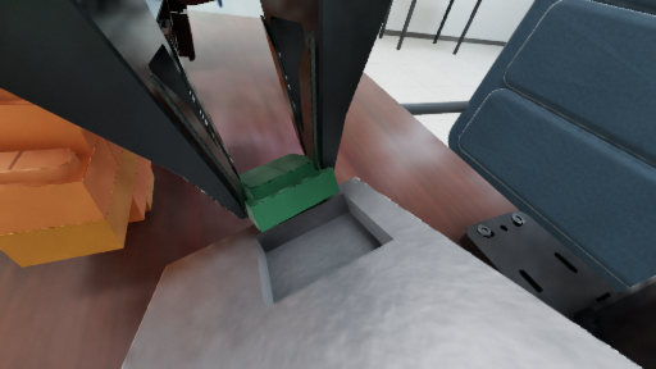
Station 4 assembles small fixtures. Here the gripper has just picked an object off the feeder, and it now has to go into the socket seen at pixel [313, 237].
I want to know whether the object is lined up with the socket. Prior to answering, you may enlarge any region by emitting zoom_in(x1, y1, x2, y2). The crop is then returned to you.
zoom_in(200, 99, 470, 369)
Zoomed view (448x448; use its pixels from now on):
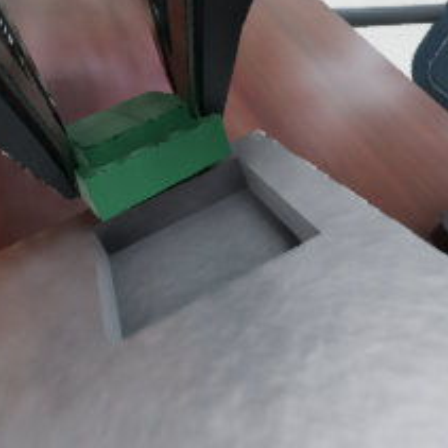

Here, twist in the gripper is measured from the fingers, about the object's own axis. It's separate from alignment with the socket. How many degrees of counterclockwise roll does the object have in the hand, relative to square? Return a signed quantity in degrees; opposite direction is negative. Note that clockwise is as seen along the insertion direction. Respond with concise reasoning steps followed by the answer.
Across its leading end, its midline runs from (82, 199) to (199, 141)
Square in the fingers, that would run from (80, 194) to (204, 144)
So it's rolled about 12° counterclockwise
So: 12

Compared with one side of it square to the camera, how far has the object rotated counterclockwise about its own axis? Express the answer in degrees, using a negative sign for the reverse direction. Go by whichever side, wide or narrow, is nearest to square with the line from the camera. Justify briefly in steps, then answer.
Across its leading end, its midline runs from (82, 199) to (199, 141)
Square to the camera, that would run from (80, 193) to (205, 144)
So it's rolled about 15° counterclockwise
So: 15

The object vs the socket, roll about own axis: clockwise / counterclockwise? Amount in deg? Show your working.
Across its leading end, its midline runs from (82, 199) to (199, 141)
Matched to the socket, that would run from (80, 193) to (204, 144)
So it's rolled about 13° counterclockwise
So: 13° counterclockwise

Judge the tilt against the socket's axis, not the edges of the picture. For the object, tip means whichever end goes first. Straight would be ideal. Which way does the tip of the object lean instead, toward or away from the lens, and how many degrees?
Toward the lens, 2°

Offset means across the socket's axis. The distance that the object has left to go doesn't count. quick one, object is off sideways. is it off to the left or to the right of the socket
to the left

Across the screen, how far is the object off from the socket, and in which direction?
2.9 mm to the left

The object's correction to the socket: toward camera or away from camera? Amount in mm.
Toward camera, 26.6 mm.

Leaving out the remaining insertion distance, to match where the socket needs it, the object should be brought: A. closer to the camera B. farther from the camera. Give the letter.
A

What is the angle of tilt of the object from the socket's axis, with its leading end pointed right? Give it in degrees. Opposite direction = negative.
-3
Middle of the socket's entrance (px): (187, 229)
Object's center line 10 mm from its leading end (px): (129, 130)
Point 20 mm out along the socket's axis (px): (146, 136)
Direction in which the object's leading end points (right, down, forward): [0.28, 0.89, 0.35]
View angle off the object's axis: 69°
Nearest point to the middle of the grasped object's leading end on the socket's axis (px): (181, 214)
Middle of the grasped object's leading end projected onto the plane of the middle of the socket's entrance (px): (150, 180)
